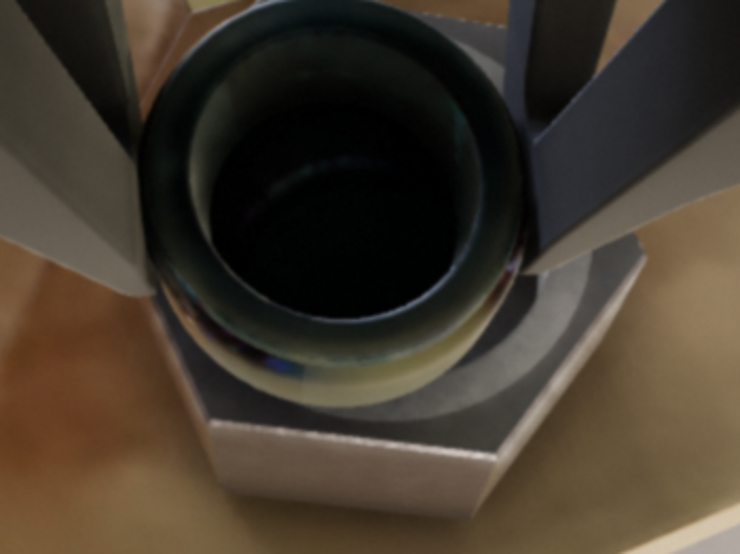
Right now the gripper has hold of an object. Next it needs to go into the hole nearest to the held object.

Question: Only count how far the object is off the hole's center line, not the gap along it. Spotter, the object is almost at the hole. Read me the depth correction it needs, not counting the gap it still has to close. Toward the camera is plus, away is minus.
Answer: -6.3 mm
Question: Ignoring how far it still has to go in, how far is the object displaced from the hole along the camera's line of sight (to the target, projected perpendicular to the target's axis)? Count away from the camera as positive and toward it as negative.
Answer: -6.3 mm
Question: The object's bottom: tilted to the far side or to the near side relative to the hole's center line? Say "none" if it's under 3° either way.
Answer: far side
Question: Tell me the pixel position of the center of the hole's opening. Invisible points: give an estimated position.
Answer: (380, 214)
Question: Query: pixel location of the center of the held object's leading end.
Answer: (334, 232)
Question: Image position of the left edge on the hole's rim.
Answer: (198, 194)
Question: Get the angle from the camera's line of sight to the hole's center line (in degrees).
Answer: 28°
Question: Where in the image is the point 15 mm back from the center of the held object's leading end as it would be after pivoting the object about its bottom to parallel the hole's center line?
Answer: (337, 154)
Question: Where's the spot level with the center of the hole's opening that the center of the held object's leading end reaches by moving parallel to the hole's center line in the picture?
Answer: (333, 264)
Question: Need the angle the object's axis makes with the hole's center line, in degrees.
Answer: 11°
